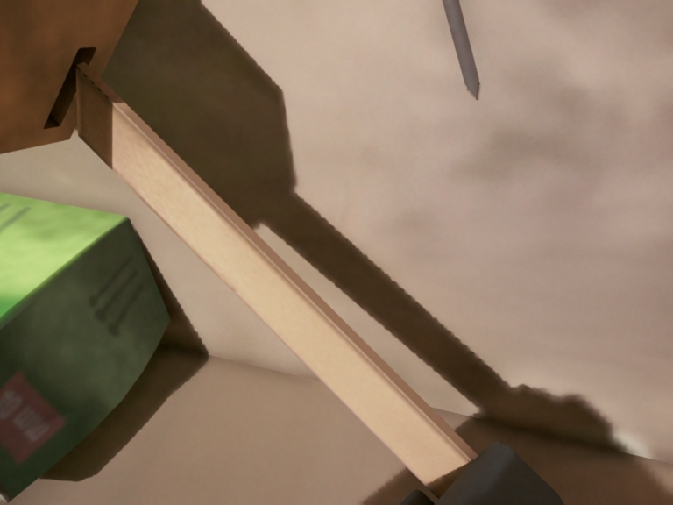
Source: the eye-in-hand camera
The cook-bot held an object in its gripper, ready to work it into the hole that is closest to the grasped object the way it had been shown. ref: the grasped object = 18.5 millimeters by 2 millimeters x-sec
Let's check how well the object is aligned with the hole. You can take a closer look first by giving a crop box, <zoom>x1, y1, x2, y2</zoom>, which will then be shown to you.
<zoom>0, 40, 410, 450</zoom>
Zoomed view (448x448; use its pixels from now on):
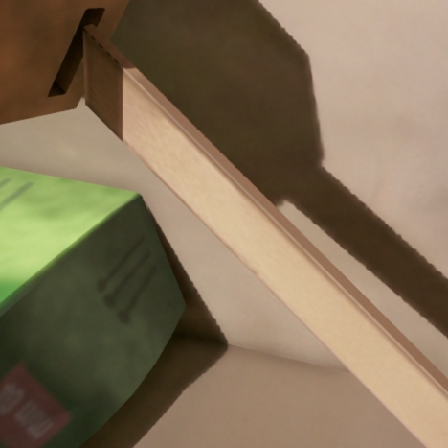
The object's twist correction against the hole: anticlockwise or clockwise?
The twist correction is clockwise.
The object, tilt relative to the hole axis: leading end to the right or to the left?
Left
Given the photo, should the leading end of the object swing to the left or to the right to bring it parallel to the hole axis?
Right
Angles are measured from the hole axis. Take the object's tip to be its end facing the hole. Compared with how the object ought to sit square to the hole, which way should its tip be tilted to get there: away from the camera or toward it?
Toward it
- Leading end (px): [88, 66]
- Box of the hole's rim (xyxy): [46, 7, 106, 97]
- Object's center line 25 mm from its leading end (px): [191, 170]
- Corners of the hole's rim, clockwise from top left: [86, 8], [106, 7], [65, 94], [46, 97]
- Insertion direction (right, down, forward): [-0.66, -0.75, -0.01]
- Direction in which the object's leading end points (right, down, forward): [-0.71, -0.70, 0.04]
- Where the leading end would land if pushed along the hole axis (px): [76, 52]
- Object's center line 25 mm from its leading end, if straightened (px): [186, 178]
